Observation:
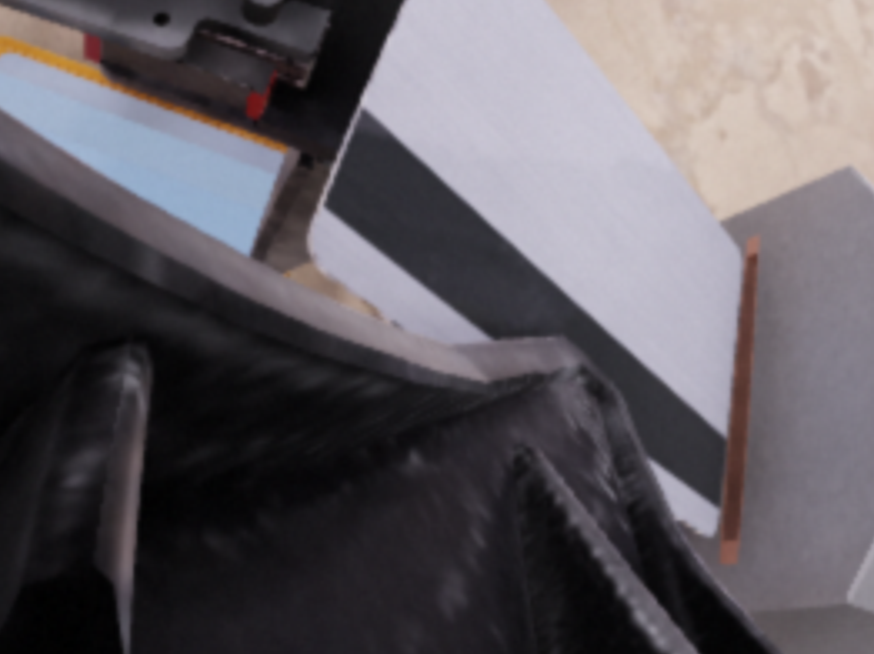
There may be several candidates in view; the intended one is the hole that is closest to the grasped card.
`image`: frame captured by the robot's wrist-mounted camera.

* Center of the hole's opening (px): (741, 387)
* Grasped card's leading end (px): (729, 388)
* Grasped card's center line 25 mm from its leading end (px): (660, 318)
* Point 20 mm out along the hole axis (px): (667, 343)
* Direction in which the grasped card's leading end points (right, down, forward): [0.52, 0.49, 0.69]
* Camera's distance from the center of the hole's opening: 16.0 cm
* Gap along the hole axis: 7.1 mm
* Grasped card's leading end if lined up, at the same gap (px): (716, 372)
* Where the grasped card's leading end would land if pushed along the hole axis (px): (754, 402)
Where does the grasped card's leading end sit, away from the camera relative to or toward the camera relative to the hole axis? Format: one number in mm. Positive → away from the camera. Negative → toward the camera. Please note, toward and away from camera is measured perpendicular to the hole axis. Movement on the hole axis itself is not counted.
-4.7
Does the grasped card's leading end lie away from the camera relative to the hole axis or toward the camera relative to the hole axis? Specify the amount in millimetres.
4.7 mm toward
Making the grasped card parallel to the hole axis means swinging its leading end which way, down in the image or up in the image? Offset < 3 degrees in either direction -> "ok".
Up
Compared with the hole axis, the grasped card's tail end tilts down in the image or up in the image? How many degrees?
9 degrees up
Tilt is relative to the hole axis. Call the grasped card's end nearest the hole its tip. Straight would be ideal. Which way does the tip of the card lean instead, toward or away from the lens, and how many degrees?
Away from the lens, 12°
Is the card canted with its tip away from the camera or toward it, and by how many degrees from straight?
Tip away from the camera, 12°
